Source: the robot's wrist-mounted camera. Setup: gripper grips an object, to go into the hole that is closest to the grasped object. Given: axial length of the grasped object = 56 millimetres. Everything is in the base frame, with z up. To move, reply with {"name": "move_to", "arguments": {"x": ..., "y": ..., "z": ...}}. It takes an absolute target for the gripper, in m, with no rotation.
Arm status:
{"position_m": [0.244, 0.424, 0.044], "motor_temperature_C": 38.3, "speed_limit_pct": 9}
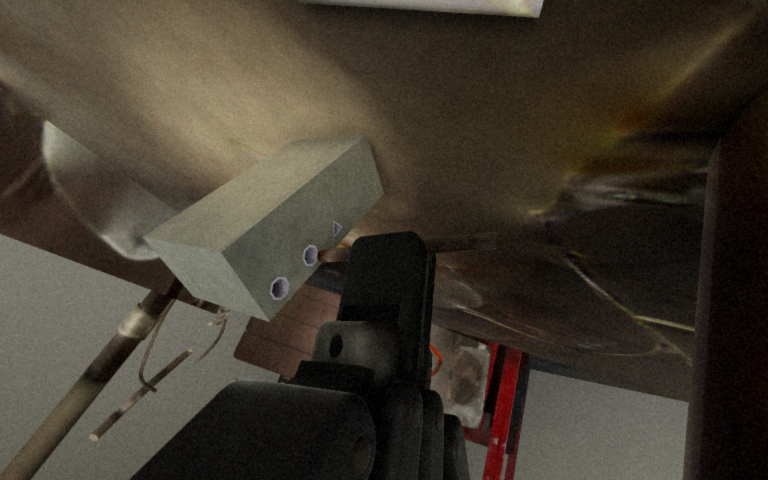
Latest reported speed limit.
9%
